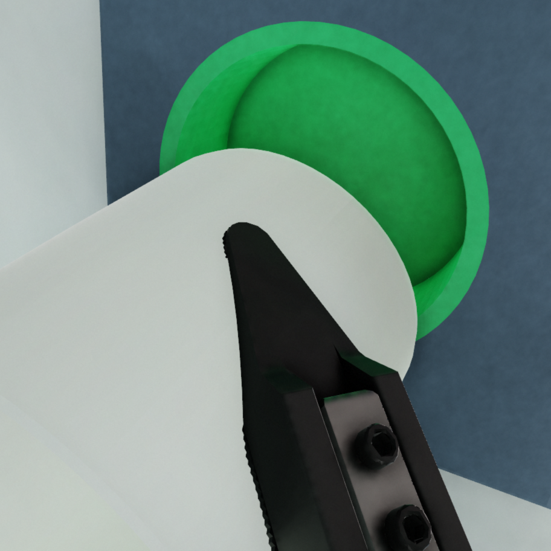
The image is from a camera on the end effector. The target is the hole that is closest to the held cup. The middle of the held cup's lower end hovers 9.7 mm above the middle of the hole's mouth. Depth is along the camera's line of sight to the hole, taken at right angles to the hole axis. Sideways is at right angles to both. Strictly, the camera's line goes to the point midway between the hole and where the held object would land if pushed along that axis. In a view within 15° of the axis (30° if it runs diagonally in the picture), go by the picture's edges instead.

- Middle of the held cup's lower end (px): (279,283)
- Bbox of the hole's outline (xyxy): [174, 44, 466, 342]
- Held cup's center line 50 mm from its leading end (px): (146,424)
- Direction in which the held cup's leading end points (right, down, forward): [0.48, -0.50, 0.72]
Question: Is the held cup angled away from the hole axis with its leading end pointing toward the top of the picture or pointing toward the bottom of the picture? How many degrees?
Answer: Up, 2 degrees
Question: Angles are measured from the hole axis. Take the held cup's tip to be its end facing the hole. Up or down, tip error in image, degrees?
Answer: Up 2°
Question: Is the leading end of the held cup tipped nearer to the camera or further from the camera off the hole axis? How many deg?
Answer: Nearer, 13 degrees
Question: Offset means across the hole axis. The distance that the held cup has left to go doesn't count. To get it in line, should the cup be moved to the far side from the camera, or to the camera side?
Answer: To the camera side, 16 mm.
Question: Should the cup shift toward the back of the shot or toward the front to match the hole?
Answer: Toward the front
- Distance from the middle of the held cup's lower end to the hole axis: 18 mm
